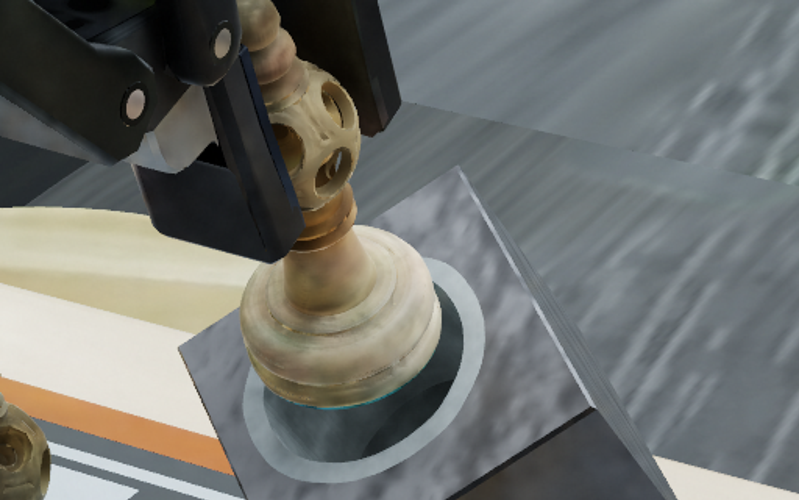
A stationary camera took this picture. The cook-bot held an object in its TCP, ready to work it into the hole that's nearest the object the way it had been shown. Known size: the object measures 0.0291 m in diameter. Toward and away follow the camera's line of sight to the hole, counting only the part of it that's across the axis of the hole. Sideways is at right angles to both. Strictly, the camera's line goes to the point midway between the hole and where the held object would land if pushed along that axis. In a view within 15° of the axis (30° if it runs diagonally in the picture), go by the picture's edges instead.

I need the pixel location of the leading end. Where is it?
(347, 338)
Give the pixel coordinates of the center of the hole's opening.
(362, 366)
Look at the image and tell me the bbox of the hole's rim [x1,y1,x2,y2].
[264, 273, 463, 462]
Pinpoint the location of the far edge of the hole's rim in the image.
(310, 304)
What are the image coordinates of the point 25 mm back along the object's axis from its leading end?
(312, 224)
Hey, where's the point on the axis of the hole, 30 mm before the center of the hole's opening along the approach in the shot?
(270, 256)
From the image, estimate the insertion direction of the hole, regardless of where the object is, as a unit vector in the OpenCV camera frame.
[0.41, 0.53, 0.74]
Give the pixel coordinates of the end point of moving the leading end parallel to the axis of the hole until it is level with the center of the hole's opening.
(363, 357)
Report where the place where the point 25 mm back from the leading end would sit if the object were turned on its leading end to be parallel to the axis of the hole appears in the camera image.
(270, 246)
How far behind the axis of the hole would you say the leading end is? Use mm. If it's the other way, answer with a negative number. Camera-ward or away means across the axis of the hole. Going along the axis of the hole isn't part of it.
+1.2
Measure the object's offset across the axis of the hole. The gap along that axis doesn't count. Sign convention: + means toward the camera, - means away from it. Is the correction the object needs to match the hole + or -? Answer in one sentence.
The correction is +.
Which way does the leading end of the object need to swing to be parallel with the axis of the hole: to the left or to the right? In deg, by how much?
15° right
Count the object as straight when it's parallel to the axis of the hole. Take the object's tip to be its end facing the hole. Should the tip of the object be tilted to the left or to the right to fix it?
The tip should be tilted to the right.
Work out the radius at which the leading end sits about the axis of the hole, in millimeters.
1.6
